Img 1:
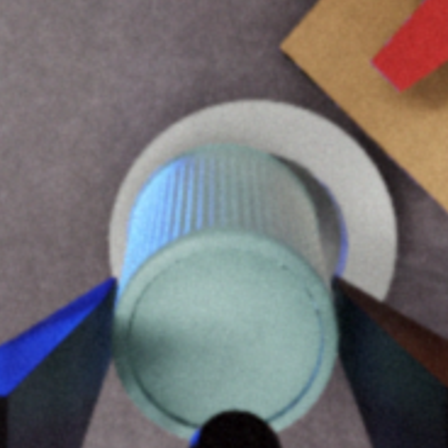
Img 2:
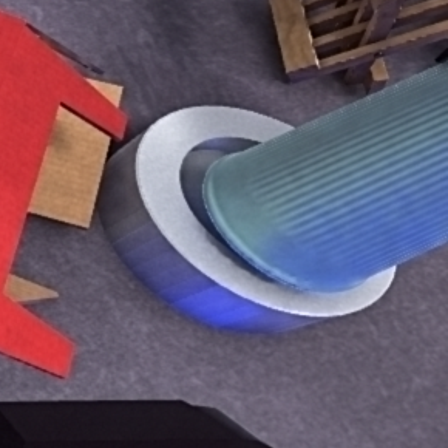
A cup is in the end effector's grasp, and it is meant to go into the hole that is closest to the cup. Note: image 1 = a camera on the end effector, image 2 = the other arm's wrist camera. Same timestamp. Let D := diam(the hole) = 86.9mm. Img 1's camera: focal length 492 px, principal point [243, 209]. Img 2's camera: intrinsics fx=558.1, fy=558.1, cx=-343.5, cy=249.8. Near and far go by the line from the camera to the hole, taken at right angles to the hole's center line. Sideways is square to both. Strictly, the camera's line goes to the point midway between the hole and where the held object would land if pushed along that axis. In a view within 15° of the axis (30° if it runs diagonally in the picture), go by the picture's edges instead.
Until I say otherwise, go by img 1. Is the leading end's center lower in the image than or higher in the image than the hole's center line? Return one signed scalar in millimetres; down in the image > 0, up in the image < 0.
-4.9

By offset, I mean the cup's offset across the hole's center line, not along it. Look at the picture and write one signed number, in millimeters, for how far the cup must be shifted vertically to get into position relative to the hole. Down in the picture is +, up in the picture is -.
+4.9 mm

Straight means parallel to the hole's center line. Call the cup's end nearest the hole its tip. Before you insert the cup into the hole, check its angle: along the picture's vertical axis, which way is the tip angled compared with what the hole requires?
Up

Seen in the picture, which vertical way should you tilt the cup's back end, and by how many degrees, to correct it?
Up, 4°
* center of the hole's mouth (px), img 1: [254, 247]
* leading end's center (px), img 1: [224, 238]
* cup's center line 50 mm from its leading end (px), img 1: [224, 272]
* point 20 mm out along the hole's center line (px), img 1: [257, 256]
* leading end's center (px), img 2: [282, 220]
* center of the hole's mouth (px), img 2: [262, 201]
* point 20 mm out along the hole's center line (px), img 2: [300, 181]
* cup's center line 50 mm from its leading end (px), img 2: [401, 166]
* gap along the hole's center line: 5.2 mm
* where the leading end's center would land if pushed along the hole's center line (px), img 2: [272, 224]
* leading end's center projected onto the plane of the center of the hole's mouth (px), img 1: [224, 236]
